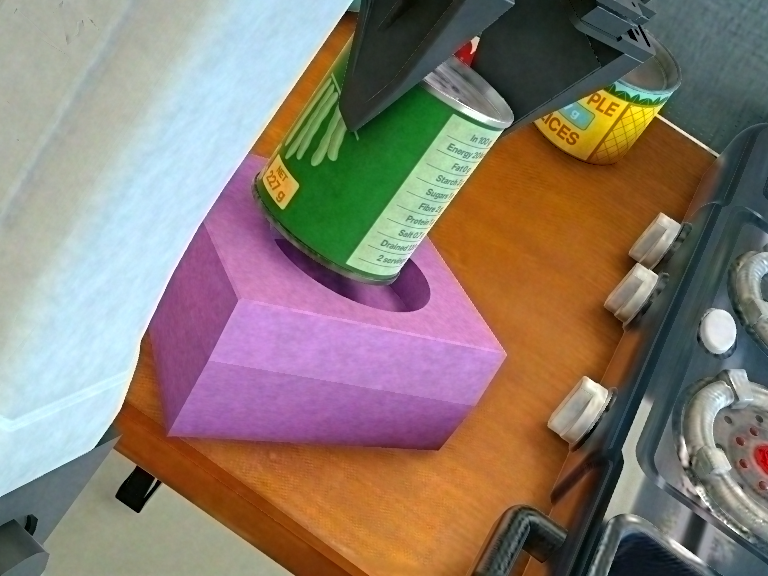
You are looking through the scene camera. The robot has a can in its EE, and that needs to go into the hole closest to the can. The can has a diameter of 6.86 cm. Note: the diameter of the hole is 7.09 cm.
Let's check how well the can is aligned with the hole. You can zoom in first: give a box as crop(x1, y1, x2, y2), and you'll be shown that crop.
crop(80, 0, 530, 450)
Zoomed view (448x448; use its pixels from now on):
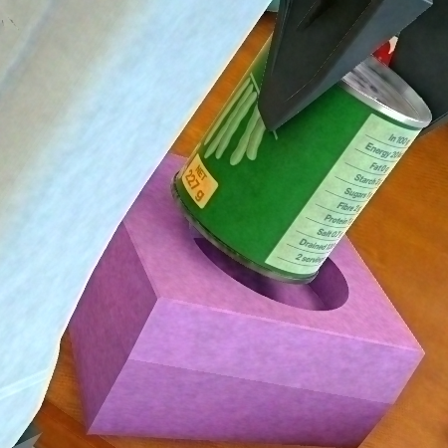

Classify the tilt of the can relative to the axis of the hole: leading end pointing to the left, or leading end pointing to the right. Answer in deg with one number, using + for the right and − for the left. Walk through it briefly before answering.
Leading end at (243, 228)
50 mm back along its center line: (314, 128)
If it were straight, that would be at (299, 121)
The difference has a component of 15.9 px to the right
At about 2.62 px/mm, that's 15.9 / 2.62 = 6.1 mm
Its rear end leans asin(6.1 / 50) = 7° that way, so its leading end points to the left
Final answer: -7

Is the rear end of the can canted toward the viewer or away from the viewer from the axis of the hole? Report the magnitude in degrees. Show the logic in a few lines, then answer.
Leading end at (243, 228)
50 mm back along its center line: (314, 128)
If it were straight, that would be at (299, 121)
The difference has a component of 2.2 px away from the viewer
At about 0.82 px/mm, that's 2.2 / 0.82 = 2.7 mm
Its rear end leans asin(2.7 / 50) = 3° that way, so its leading end points toward the viewer
Final answer: Away, 3 degrees

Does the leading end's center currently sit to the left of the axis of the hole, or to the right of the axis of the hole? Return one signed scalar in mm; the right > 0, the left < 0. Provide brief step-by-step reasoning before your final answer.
Leading end at (243, 228), hole at (270, 256)
Gap along the axis ≈ 5.8 mm
Pushed straight in, it lands at (237, 239)
Its miss has a component of 36.4 px to the left
Scale that way ≈ 2.5 px/mm
Offset = 36.4 / 2.5 = 14.6 mm
Final answer: -14.6

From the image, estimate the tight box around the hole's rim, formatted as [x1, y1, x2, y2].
[189, 205, 348, 310]

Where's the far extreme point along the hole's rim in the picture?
(285, 225)

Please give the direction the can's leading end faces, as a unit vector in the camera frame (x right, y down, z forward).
[-0.56, 0.75, 0.36]

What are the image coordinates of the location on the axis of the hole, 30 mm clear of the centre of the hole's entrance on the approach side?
(303, 194)

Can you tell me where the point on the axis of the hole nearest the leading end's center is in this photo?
(276, 244)
